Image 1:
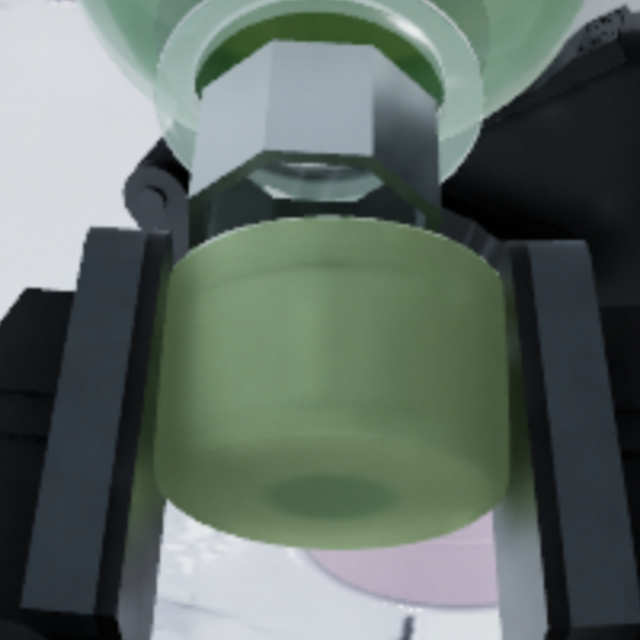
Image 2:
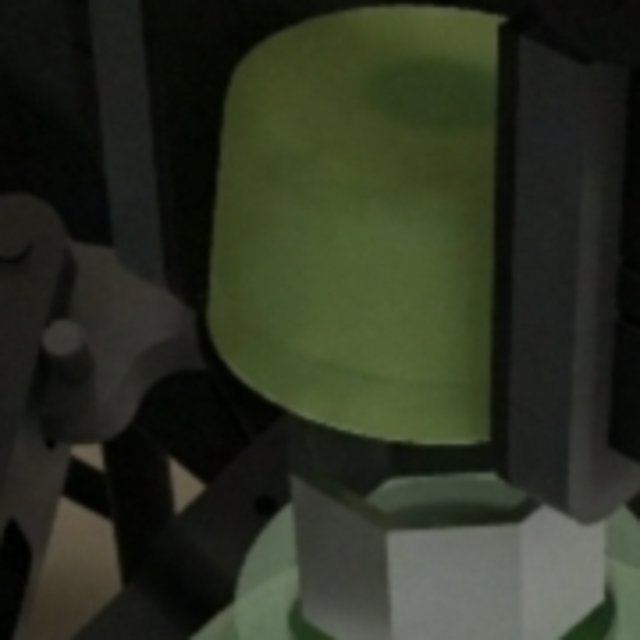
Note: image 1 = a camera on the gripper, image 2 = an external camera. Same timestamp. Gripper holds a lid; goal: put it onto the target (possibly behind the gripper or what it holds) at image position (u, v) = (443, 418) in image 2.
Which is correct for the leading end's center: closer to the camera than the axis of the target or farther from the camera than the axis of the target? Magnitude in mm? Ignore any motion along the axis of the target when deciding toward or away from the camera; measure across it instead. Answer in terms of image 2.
1.5 mm farther
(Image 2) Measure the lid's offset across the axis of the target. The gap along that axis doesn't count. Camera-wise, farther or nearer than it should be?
Farther
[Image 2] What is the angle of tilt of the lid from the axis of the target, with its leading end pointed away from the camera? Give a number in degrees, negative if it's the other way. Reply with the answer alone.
-9
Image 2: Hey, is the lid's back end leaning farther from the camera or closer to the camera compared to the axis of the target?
farther
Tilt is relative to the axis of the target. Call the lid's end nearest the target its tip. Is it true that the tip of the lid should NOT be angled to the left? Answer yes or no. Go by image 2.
yes
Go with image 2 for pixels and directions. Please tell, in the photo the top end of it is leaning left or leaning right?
right
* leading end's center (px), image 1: (335, 305)
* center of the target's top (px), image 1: (312, 241)
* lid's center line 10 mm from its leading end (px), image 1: (333, 409)
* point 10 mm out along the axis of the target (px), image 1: (308, 326)
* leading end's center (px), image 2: (416, 326)
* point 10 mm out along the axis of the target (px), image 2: (439, 311)
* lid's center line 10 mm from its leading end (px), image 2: (430, 200)
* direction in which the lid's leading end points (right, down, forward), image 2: [-0.09, 0.80, 0.60]
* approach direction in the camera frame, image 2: [0.04, 0.70, 0.72]
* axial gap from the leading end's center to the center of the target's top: 7.4 mm
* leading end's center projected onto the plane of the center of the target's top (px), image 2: (420, 405)
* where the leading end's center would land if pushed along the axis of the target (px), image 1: (337, 242)
